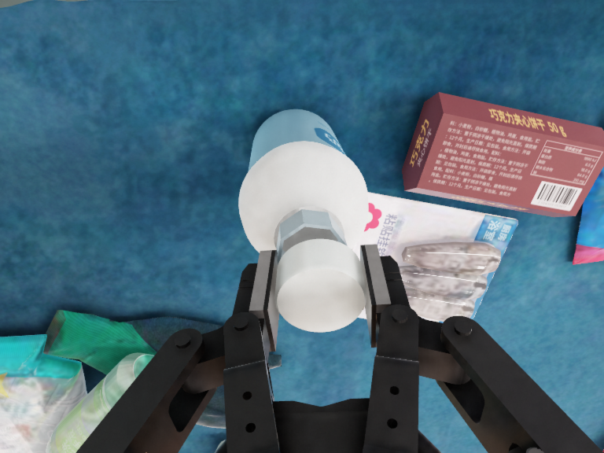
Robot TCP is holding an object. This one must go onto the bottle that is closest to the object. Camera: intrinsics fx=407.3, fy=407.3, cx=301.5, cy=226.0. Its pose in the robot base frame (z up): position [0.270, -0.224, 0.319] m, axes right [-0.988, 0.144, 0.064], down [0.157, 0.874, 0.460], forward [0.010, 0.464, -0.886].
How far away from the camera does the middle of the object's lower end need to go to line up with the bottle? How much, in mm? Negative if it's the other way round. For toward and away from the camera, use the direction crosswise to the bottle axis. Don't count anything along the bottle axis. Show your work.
Leading end at (319, 273), bottle at (311, 254)
Gap along the axis ≈ 2.9 mm
Pushed straight on, it lands at (318, 269)
Its miss has a component of 15.4 px away from the camera
Scale that way ≈ 1.98 px/mm
Offset = 15.4 / 1.98 = 7.8 mm
So: -7.8

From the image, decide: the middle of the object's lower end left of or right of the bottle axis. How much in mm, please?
Right, 1.9 mm

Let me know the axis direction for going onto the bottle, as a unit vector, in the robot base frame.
[0.00, 0.00, -1.00]

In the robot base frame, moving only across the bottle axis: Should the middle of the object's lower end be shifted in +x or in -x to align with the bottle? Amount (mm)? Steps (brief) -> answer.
Move right ≈ -1.9 mm, along [-1.00, -0.02, 0.00]
Move away from the camera ≈ -7.8 mm, along [-0.02, 1.00, 0.00]
x: -1.9 × -1.0 + -7.8 × -0.02 = 2.1 mm
So: +x, 2.1 mm

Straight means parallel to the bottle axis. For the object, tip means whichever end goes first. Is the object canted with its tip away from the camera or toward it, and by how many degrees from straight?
Tip toward the camera, 6°

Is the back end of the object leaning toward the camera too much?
No

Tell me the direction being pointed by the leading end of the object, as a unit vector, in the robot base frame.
[-0.08, -0.10, -0.99]

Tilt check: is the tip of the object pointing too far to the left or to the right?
right

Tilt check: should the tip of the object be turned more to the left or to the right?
left

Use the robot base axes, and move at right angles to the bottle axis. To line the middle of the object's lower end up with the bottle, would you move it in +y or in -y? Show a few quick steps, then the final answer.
Move right ≈ -1.9 mm, along [-1.00, -0.02, 0.00]
Move away from the camera ≈ -7.8 mm, along [-0.02, 1.00, 0.00]
y: -1.9 × -0.02 + -7.8 × 1.0 = -7.8 mm
So: -y

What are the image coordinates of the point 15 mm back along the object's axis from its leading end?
(320, 298)

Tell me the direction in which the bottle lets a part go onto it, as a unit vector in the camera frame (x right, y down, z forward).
[-0.06, -0.46, 0.89]

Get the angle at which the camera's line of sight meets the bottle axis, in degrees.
32°

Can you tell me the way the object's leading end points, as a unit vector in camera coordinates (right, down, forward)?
[0.00, -0.56, 0.83]

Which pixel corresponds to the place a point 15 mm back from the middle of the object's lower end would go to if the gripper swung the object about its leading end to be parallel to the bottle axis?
(323, 294)

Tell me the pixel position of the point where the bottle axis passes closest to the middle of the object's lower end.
(312, 258)
